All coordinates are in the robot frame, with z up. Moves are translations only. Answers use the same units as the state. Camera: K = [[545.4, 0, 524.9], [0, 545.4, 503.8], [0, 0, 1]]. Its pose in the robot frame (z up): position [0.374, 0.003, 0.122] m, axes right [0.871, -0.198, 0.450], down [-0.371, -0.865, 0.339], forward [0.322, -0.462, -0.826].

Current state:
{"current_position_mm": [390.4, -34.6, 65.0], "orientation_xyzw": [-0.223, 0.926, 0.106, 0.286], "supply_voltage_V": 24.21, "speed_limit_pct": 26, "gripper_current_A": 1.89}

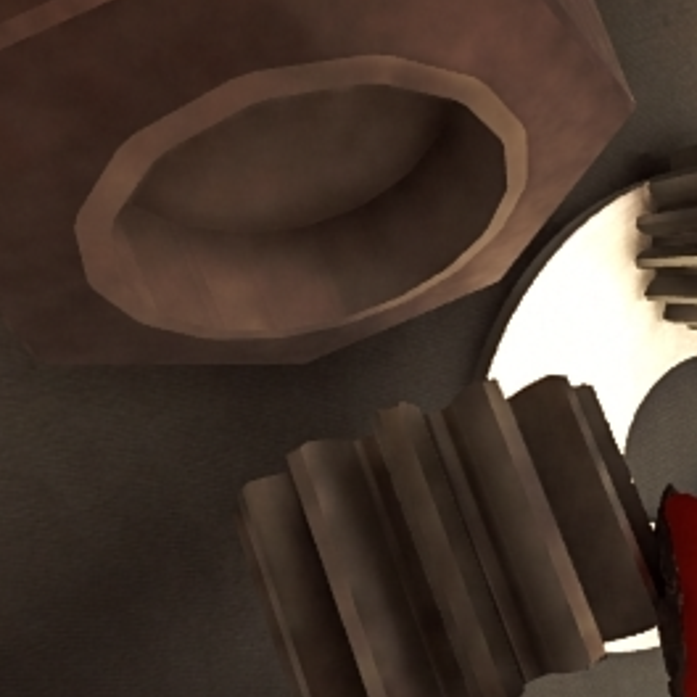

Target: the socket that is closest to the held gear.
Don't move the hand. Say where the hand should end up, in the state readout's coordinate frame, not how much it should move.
[390.4, -34.6, 65.0]

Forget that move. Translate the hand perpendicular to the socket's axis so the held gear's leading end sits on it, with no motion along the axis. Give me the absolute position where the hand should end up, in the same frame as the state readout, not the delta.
[390.4, -34.6, 64.9]
